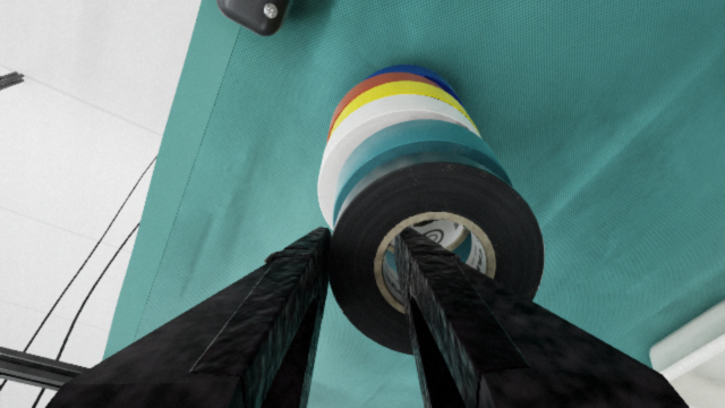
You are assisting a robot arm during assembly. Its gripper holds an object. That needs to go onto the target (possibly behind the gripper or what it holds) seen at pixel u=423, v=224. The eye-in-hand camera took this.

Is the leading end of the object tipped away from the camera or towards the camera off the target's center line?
Away

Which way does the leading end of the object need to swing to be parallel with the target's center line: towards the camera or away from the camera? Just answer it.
Towards

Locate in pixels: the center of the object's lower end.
(426, 244)

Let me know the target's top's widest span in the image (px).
186 px

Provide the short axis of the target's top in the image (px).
146 px

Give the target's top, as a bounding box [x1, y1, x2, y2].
[333, 139, 516, 287]

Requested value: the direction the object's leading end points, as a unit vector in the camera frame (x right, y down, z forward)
[0.05, -0.30, 0.95]

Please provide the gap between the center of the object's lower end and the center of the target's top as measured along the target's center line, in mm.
11.6 mm

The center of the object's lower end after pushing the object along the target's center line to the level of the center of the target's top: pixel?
(422, 224)
